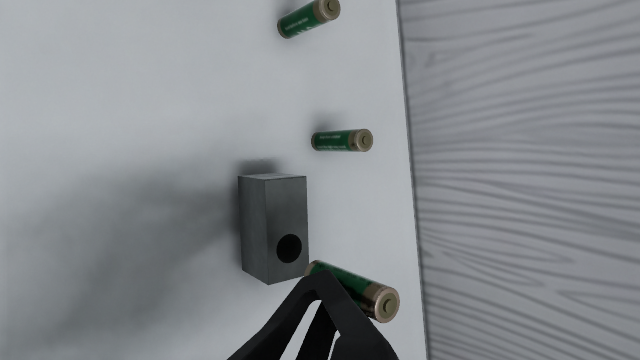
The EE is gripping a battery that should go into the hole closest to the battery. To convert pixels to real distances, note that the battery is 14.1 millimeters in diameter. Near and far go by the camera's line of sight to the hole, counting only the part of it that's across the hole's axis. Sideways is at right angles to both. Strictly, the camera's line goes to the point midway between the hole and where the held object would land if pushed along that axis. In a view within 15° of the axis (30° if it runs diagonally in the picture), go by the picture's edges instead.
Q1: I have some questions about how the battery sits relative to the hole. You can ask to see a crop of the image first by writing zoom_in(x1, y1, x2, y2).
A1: zoom_in(230, 170, 420, 360)
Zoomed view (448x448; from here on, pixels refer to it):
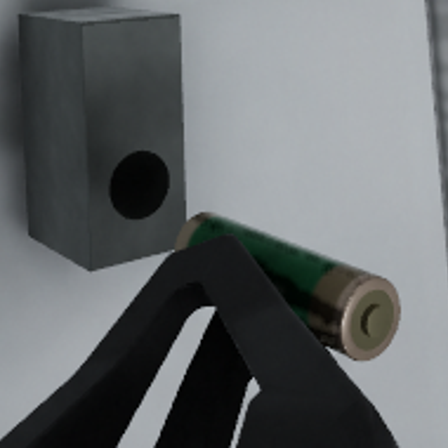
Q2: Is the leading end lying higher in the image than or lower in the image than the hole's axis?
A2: lower
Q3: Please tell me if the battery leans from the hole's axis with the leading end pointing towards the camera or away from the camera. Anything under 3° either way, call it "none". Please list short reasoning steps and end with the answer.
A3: Leading end at (200, 244)
50 mm back along its center line: (376, 321)
If it were straight, that would be at (375, 322)
The difference has a component of 0.8 px away from the camera
At about 4.15 px/mm, that's 0.8 / 4.15 = 0.2 mm
Its tail end leans asin(0.2 / 50) = 0° that way
So: none
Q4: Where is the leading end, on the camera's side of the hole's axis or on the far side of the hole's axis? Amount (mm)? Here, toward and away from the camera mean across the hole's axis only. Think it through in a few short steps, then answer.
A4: Leading end at (200, 244), hole at (140, 185)
Gap along the axis ≈ 39.6 mm
Pushed straight in, it lands at (106, 202)
Its miss has a component of 23.9 px towards the camera
Scale that way ≈ 3.46 px/mm
Offset = 23.9 / 3.46 = 6.9 mm
So: 6.9 mm to the camera's side
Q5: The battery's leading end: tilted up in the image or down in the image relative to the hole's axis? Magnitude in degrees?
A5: 0°
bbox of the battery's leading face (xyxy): [172, 210, 228, 278]
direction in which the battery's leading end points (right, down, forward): [-0.58, -0.06, 0.81]
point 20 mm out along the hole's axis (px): (185, 203)
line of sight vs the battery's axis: 39°
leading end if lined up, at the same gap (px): (237, 223)
